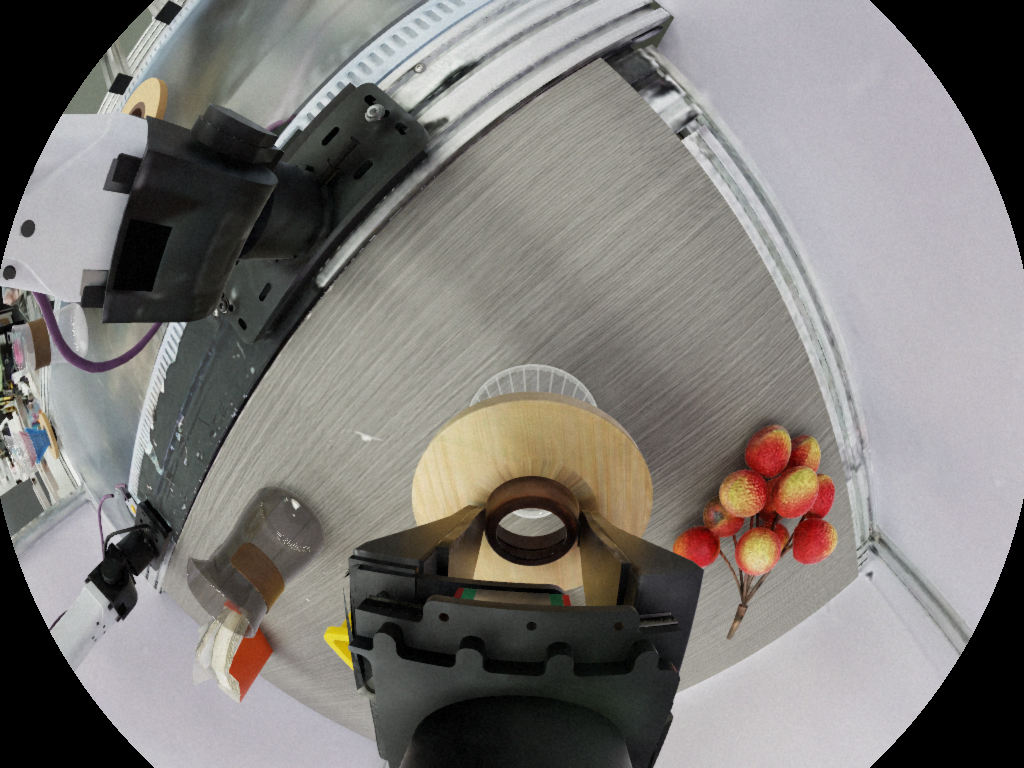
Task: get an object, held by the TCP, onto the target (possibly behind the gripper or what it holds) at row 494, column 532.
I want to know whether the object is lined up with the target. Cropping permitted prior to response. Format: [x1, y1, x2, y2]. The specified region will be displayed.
[350, 320, 690, 660]
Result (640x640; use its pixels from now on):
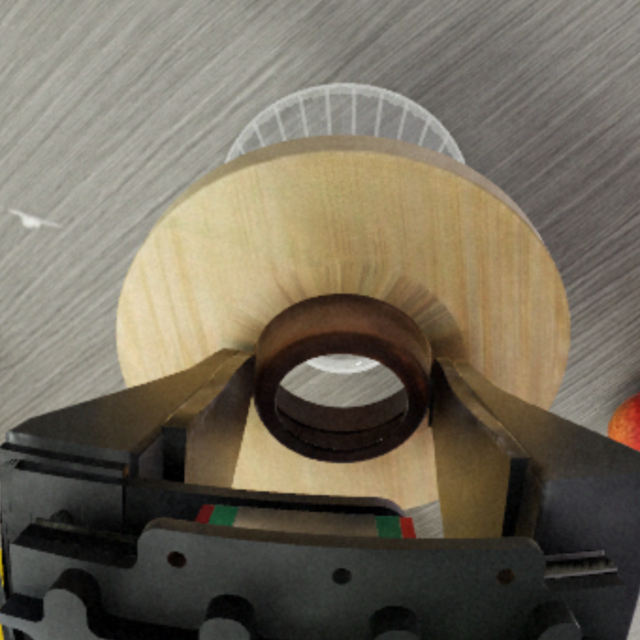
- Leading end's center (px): (343, 342)
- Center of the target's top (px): (344, 327)
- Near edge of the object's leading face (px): (343, 133)
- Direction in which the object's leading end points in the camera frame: [0.06, -0.29, 0.96]
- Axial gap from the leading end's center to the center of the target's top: 1.6 mm
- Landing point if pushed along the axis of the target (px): (343, 339)
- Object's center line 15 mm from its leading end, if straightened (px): (342, 376)
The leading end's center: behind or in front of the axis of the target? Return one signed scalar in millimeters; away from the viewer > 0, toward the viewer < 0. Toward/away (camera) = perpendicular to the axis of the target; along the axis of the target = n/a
4.0
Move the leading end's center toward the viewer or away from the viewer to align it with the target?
Toward
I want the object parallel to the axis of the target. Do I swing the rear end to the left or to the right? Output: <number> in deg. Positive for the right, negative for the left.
0.5
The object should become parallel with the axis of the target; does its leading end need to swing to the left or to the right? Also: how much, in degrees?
0.5° left
